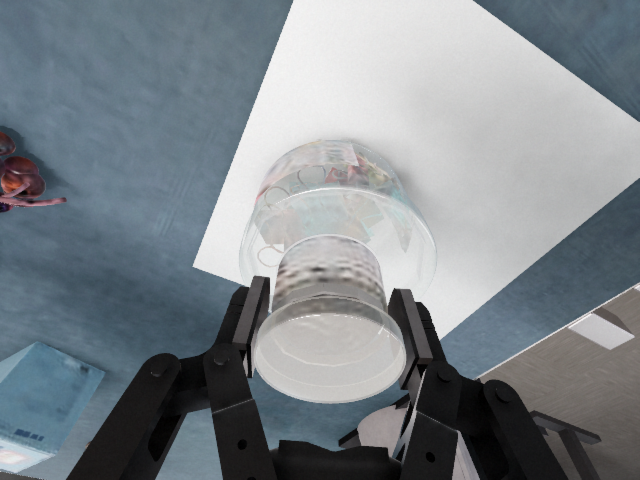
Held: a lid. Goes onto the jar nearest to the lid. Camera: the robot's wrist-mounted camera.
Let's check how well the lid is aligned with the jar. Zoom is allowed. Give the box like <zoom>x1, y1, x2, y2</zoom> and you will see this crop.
<zoom>200, 190, 460, 450</zoom>
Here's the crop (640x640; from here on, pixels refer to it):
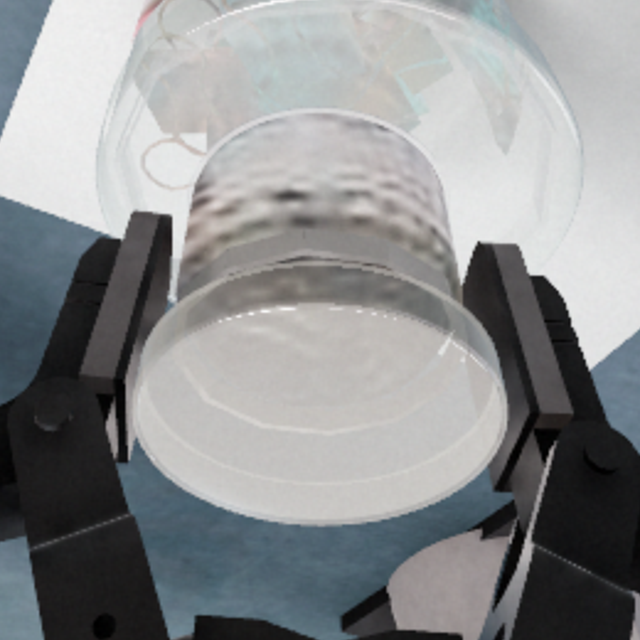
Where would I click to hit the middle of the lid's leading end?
(318, 387)
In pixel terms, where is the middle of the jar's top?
(318, 352)
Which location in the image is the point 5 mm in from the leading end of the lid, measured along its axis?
(318, 414)
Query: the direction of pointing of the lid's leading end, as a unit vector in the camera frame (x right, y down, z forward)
[0.02, -0.59, 0.81]
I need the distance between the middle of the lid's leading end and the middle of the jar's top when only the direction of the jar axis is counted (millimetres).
10
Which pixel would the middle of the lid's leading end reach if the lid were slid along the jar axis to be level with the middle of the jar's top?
(318, 336)
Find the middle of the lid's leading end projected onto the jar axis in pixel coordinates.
(318, 402)
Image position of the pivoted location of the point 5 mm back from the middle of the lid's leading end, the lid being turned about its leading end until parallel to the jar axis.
(318, 414)
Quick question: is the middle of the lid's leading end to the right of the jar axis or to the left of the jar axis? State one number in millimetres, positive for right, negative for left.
0
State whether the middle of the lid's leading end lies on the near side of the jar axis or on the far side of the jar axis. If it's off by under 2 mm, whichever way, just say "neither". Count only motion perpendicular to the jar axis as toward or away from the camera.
near side
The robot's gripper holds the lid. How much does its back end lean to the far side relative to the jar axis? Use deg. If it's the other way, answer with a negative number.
-1
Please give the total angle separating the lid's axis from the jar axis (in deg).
1
